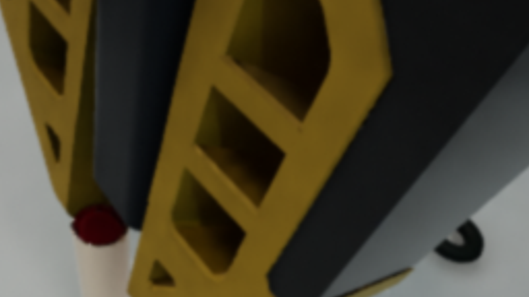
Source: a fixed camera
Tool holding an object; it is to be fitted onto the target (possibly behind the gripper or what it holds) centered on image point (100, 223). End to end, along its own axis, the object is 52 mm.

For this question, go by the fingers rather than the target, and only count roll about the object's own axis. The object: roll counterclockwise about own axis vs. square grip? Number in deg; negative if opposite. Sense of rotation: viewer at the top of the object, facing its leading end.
-3
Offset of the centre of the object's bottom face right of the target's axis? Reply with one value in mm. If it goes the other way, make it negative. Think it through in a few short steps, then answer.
Leading end at (154, 186), target at (100, 223)
Gap along the axis ≈ 8.6 mm
Pushed straight on, it lands at (152, 220)
Its miss has a component of 52.1 px right
Scale that way ≈ 6.3 px/mm
Offset = 52.1 / 6.3 = 8.3 mm
Answer: +8.3
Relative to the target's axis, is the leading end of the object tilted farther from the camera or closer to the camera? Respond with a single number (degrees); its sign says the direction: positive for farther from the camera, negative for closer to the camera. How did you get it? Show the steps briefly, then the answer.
Leading end at (154, 186)
20 mm back along its center line: (170, 77)
If it were straight, that would be at (159, 77)
The difference has a component of 1.7 px farther from the camera
At about 5.0 px/mm, that's 1.7 / 5.0 = 0.3 mm
Its top leans asin(0.3 / 20) = 1° that way, so its leading end points closer to the camera
Answer: -1
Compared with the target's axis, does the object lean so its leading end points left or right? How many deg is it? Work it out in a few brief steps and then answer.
Leading end at (154, 186)
20 mm back along its center line: (170, 77)
If it were straight, that would be at (159, 77)
The difference has a component of 11.9 px right
At about 8.21 px/mm, that's 11.9 / 8.21 = 1.4 mm
Its top leans asin(1.4 / 20) = 4° that way, so its leading end points left
Answer: 4° left
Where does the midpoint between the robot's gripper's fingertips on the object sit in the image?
(118, 255)
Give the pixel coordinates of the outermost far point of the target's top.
(100, 201)
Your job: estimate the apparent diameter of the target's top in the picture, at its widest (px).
59
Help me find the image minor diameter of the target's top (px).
44
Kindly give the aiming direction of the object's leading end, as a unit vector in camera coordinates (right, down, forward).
[-0.26, 0.62, 0.74]
